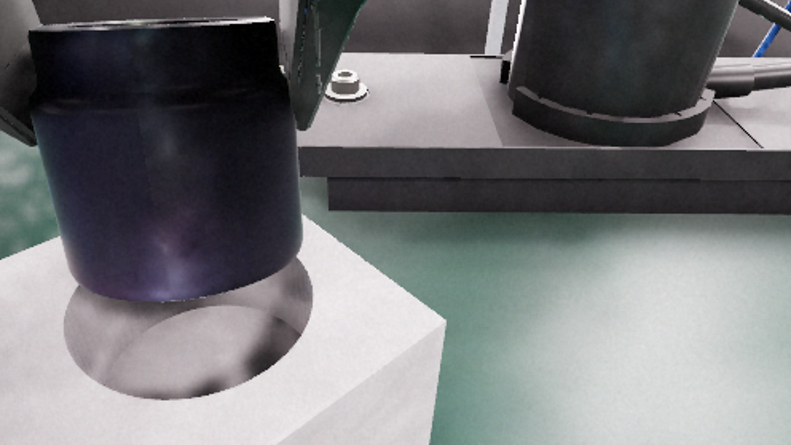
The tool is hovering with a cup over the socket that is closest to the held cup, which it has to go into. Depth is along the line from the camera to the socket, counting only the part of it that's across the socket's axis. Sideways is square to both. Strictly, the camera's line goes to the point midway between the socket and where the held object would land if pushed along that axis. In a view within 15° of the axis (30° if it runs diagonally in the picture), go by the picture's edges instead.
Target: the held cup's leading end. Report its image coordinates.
(191, 251)

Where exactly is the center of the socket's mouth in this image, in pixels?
(192, 298)

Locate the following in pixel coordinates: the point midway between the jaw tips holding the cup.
(174, 145)

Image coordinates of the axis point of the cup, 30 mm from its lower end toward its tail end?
(162, 65)

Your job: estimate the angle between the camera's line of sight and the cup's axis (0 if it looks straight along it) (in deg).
68°

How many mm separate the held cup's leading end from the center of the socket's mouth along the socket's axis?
5 mm

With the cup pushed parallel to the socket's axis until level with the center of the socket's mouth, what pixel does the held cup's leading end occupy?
(197, 275)

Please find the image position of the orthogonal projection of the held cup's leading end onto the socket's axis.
(186, 274)

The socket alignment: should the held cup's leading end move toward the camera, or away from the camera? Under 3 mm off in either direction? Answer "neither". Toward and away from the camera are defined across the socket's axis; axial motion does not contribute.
toward

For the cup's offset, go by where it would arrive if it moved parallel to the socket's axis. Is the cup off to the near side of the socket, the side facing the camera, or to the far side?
far

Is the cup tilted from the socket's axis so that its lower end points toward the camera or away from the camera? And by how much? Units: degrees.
toward, 16°

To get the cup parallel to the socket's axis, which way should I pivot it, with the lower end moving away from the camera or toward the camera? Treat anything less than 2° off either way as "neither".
away

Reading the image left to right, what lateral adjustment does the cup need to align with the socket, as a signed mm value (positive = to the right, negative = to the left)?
-2 mm

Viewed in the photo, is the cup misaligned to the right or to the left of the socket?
Right

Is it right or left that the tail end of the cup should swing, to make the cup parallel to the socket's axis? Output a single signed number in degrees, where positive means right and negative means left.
-3
